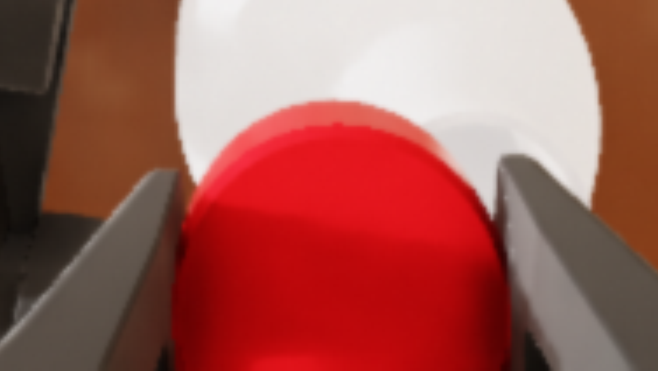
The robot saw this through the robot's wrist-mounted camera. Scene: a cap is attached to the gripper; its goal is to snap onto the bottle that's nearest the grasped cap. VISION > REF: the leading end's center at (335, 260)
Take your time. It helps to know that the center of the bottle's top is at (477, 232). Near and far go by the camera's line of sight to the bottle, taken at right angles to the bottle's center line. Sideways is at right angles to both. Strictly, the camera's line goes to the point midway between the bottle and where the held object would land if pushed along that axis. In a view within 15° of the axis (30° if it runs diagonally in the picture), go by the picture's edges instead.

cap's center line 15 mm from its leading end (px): (341, 308)
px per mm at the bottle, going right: 9.5
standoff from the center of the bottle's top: 6 mm
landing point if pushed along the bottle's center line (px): (331, 243)

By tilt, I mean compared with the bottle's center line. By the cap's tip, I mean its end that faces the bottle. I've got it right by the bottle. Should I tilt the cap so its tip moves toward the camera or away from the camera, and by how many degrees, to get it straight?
Tip toward the camera, 2.5°

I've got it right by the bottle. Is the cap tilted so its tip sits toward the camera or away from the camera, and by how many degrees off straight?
Tip away from the camera, 2.5°

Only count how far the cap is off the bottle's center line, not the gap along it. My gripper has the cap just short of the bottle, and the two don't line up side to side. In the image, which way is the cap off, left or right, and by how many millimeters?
Left, 14 mm
